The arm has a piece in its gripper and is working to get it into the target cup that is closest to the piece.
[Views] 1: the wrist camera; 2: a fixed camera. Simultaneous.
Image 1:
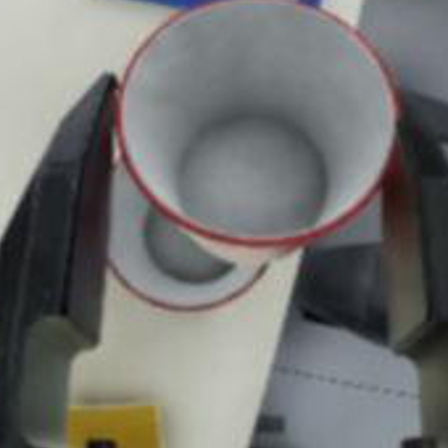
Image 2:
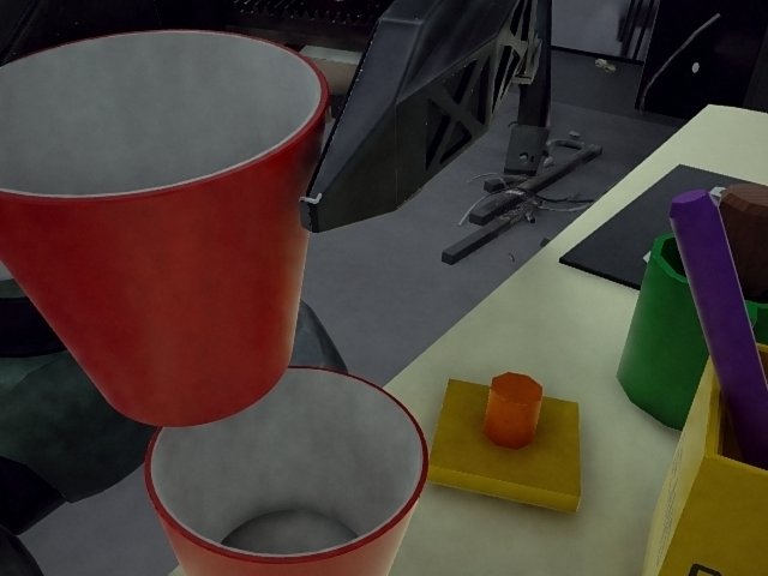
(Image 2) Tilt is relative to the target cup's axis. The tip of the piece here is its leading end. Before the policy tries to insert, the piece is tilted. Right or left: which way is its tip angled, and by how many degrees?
Right, 6 degrees
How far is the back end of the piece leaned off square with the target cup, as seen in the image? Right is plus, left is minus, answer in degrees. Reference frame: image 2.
-6°
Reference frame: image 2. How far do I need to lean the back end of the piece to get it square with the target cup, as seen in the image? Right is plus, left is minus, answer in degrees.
6°
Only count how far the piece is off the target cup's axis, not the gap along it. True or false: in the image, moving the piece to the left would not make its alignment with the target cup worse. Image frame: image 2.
False
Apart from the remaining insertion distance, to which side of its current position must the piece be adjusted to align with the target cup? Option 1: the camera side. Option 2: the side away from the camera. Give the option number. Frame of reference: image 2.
1
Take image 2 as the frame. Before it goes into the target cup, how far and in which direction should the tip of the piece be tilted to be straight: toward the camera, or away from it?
9° toward the camera
